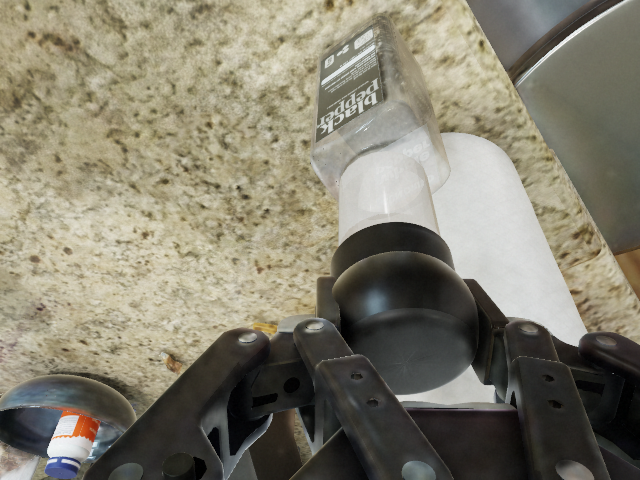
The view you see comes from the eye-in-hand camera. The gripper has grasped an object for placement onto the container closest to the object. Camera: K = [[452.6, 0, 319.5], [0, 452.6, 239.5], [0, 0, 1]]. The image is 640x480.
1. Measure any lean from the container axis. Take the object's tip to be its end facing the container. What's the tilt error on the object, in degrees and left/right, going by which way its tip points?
2° left
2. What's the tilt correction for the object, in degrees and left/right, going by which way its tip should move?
2° right
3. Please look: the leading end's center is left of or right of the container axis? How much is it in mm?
0 mm
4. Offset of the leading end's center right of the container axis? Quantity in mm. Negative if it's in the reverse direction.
0
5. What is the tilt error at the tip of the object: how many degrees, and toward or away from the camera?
4° away from the camera
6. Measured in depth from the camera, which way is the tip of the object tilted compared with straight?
Away from the camera
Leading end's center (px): (390, 268)
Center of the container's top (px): (389, 250)
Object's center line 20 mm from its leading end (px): (396, 307)
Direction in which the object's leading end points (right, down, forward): [0.01, -0.65, 0.76]
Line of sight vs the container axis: 47°
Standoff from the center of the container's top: 10 mm
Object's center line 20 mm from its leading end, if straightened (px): (394, 309)
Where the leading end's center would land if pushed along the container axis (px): (388, 250)
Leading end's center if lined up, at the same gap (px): (391, 268)
